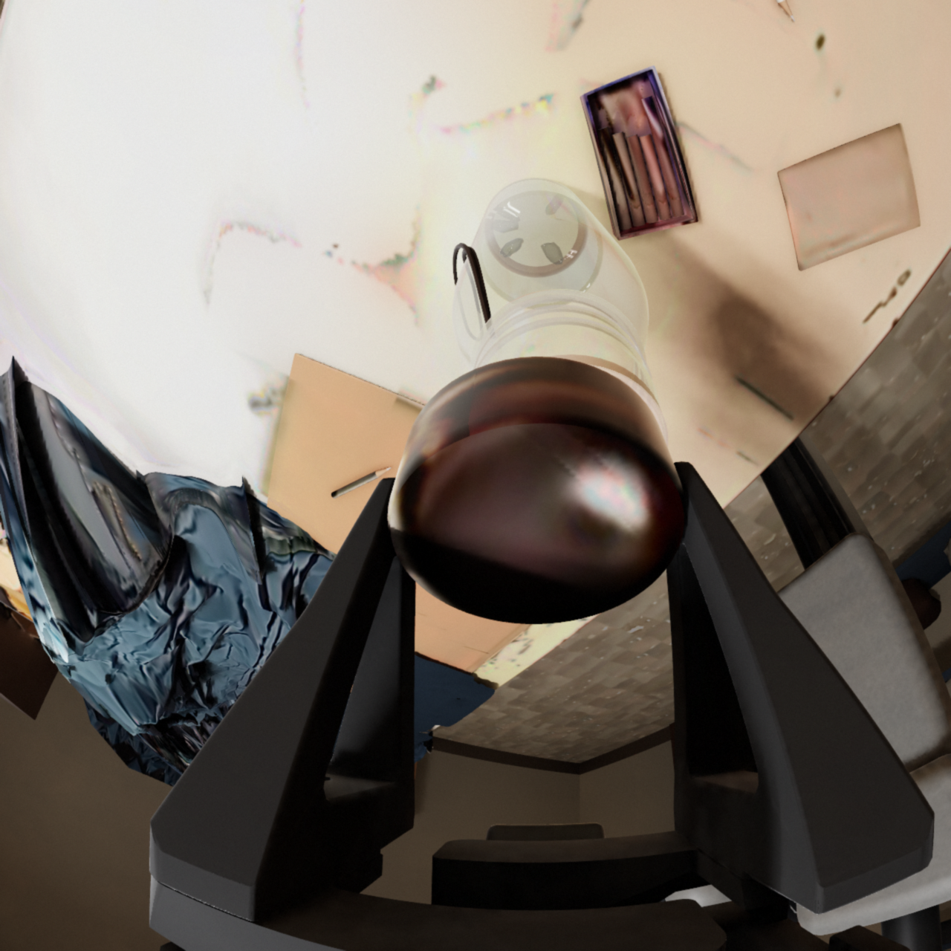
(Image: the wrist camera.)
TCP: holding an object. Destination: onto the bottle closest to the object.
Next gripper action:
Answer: Move the object 7.5 mm right and 4.1 mm away from the camera. Then guide it straight on.
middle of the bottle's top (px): [568, 456]
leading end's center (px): [535, 472]
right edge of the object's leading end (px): [663, 463]
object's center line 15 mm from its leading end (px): [537, 525]
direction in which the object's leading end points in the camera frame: [0.07, -0.65, 0.75]

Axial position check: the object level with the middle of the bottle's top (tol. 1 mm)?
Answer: no
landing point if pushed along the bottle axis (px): [534, 444]
